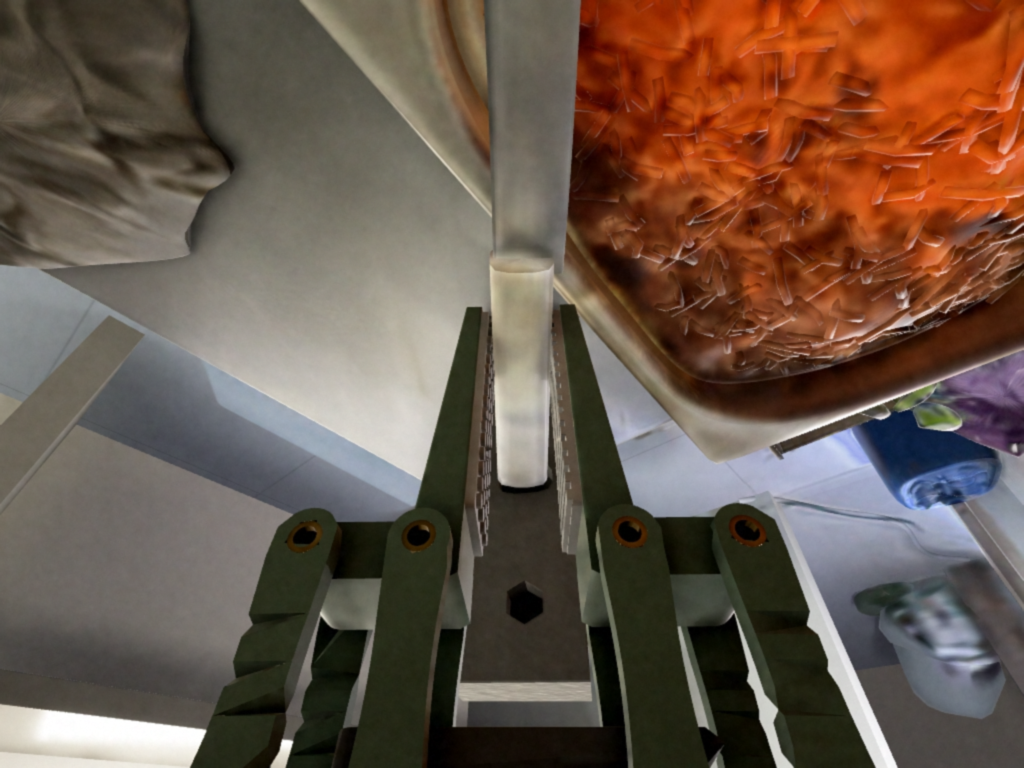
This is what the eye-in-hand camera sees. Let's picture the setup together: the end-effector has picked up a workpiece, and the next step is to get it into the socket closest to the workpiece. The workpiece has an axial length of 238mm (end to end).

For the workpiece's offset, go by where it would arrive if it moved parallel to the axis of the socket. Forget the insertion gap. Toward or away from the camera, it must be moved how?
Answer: Away from the camera
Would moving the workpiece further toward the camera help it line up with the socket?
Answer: No
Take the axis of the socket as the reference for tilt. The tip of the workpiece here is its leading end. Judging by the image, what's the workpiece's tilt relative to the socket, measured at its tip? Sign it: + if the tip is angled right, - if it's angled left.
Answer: -6°
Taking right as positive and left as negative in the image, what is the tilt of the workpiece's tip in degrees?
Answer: -6°
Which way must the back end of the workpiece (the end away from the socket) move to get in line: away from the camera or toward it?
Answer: Away from the camera
